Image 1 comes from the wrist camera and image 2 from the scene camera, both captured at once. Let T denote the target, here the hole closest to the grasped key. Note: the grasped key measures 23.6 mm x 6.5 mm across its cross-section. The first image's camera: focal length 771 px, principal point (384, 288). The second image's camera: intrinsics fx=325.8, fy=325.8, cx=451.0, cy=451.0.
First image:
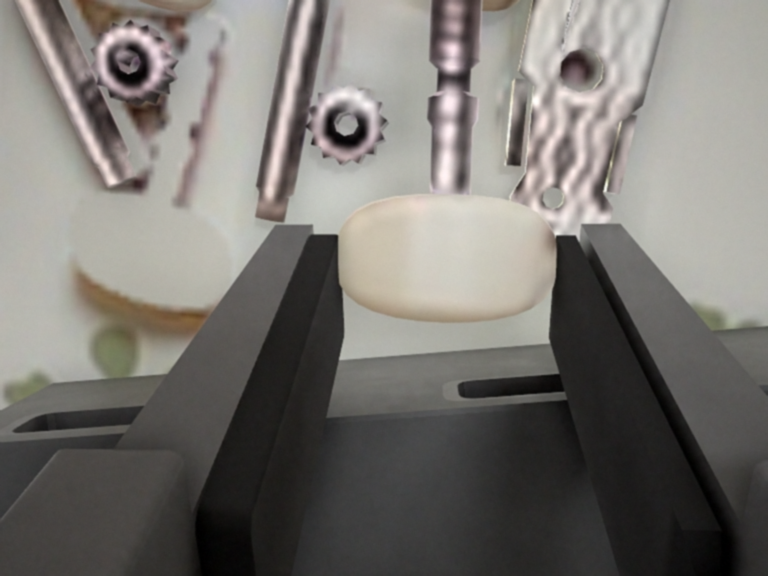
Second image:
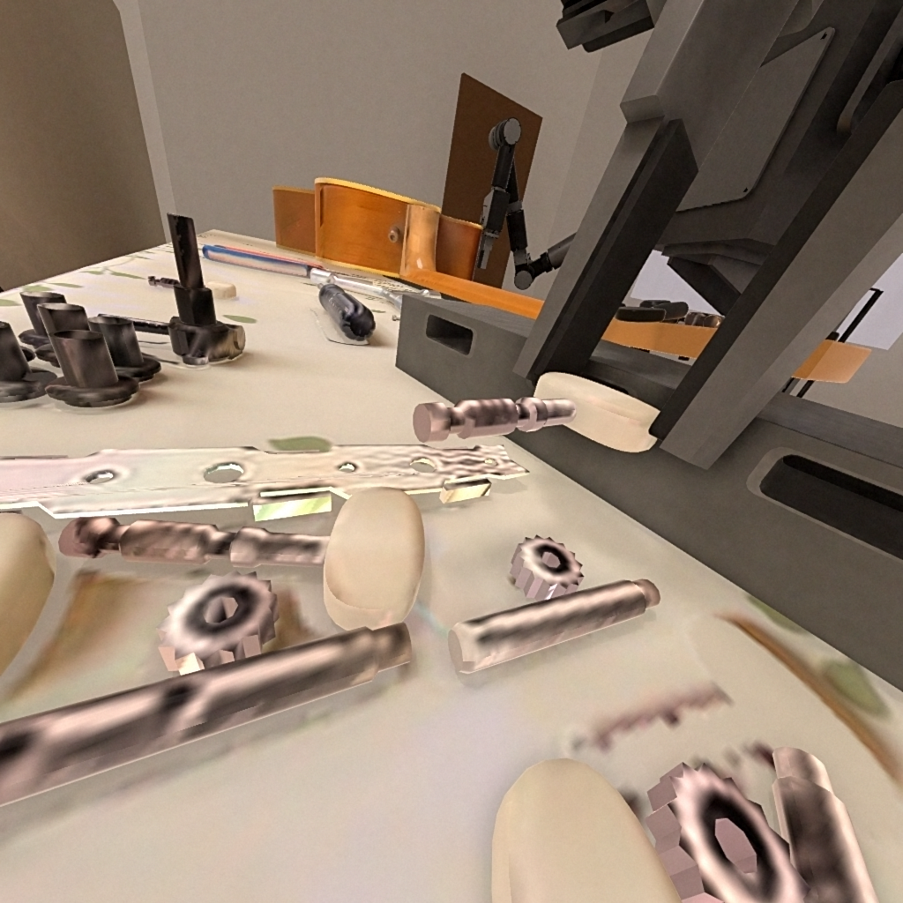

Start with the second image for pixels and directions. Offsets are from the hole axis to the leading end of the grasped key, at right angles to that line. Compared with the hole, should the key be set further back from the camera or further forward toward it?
Further back

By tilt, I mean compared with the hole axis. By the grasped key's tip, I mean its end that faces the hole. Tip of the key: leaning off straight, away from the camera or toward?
Toward

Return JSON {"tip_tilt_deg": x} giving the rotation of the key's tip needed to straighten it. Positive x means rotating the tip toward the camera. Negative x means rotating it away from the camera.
{"tip_tilt_deg": -6}

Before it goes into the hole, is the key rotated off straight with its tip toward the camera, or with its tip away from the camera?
It's rotated with its tip toward the camera.

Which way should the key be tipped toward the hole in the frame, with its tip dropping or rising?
rising

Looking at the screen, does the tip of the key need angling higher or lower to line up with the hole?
Higher

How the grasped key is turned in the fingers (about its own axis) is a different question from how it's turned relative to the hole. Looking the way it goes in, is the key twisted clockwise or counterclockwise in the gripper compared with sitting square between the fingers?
It's twisted counterclockwise in the gripper.

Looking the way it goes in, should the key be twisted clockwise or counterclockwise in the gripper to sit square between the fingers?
It should be twisted clockwise in the gripper.

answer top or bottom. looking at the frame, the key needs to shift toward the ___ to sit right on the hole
top
